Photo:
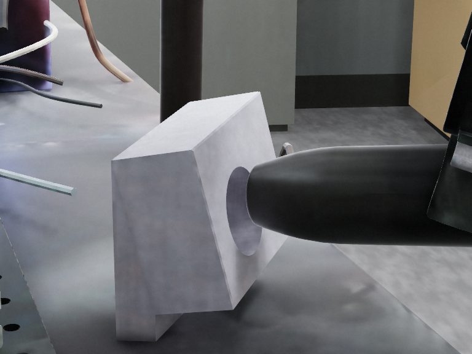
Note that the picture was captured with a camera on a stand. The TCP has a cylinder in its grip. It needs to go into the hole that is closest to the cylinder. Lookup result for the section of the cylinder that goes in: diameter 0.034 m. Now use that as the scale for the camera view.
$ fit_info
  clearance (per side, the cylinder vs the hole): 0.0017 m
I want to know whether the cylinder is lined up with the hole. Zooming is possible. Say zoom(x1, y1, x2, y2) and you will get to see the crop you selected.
zoom(190, 74, 470, 354)
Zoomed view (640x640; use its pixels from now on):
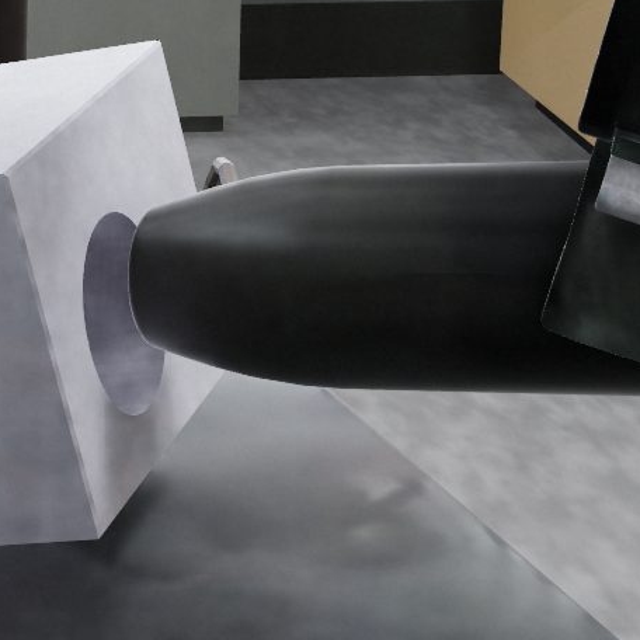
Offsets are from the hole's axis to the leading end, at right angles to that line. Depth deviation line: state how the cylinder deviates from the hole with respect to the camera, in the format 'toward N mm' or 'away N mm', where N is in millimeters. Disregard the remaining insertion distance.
away 3.1 mm
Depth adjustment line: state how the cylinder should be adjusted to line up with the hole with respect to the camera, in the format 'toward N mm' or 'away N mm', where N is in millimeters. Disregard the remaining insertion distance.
toward 3.1 mm
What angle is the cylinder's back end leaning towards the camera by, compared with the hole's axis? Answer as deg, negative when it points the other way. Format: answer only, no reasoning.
-1
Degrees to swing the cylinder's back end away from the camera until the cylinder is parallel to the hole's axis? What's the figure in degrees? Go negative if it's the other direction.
-1
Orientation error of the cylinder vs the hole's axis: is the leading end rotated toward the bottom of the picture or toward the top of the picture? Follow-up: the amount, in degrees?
6 degrees up
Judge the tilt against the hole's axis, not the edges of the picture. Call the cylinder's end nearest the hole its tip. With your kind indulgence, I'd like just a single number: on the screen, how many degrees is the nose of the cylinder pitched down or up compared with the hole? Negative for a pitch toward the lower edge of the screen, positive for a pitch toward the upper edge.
+6°
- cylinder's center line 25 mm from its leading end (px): [279, 277]
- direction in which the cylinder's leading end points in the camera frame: [-0.92, 0.00, 0.38]
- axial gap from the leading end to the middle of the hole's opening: 4.1 mm
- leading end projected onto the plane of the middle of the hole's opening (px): [128, 279]
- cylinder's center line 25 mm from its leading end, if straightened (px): [277, 262]
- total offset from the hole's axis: 6.9 mm
